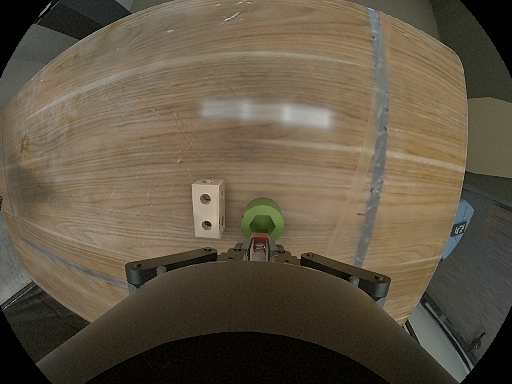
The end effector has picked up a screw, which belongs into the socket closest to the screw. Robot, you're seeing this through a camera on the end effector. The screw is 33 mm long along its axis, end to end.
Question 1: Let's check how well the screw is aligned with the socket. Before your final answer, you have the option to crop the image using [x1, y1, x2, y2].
[190, 190, 290, 290]
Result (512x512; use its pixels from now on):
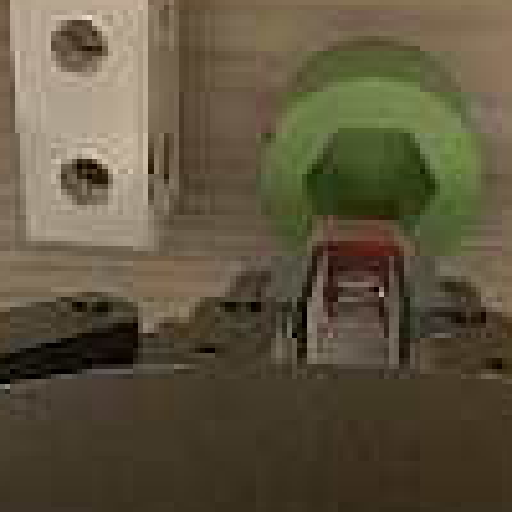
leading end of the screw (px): [357, 274]
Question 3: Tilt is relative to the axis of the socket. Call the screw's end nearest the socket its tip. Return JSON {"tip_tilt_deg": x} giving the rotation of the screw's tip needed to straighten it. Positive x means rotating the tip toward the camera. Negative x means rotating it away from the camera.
{"tip_tilt_deg": 7.4}
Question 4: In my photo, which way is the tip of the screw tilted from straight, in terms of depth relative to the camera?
Away from the camera
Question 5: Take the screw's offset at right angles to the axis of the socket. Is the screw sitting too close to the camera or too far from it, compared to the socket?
Too far
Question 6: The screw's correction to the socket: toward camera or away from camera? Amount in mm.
Toward camera, 8.1 mm.
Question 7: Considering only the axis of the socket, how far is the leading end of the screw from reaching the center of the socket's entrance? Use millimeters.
Unclear from this far: probably 12 to 33 mm. A closer look would settle it.
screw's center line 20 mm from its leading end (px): [354, 319]
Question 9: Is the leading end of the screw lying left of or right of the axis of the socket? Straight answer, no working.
left
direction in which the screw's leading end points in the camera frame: [0.04, -0.13, 0.99]
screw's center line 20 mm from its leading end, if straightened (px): [354, 332]
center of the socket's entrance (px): [370, 185]
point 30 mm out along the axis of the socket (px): [368, 255]
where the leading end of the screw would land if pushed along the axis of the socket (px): [359, 219]
